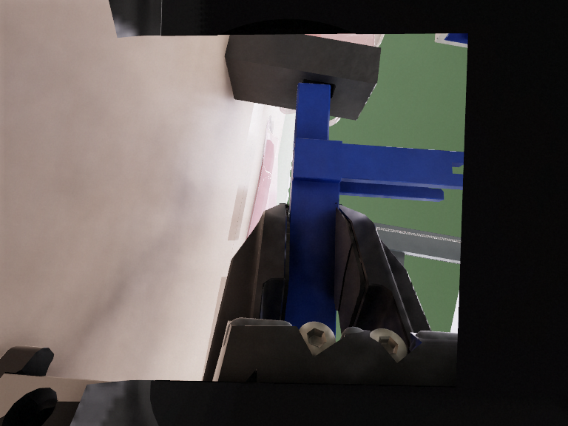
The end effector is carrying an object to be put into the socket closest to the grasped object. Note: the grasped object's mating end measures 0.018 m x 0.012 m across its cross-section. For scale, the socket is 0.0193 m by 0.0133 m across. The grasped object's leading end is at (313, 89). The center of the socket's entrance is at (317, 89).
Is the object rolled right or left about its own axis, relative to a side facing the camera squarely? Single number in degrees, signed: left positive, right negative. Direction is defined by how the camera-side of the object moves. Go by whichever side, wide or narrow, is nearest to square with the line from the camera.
-4

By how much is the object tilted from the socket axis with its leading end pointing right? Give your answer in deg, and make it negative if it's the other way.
-6

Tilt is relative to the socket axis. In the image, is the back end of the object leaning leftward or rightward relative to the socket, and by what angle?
Rightward, 6°

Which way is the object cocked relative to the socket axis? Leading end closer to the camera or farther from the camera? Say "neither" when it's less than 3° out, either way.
neither

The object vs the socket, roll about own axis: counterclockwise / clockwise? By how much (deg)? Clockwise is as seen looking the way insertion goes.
Counterclockwise, 2°

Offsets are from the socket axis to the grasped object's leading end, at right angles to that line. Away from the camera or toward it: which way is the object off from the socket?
toward

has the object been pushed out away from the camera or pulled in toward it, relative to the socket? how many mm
pulled in toward the camera, 4 mm

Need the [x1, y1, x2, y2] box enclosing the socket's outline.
[300, 78, 336, 99]

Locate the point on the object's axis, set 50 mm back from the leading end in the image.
(308, 172)

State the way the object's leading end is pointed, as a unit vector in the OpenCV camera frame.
[0.07, -0.97, 0.23]

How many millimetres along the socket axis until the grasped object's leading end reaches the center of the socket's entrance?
3 mm

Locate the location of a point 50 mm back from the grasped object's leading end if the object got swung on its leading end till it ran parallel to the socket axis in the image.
(299, 172)

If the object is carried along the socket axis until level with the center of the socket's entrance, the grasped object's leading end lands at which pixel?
(314, 84)
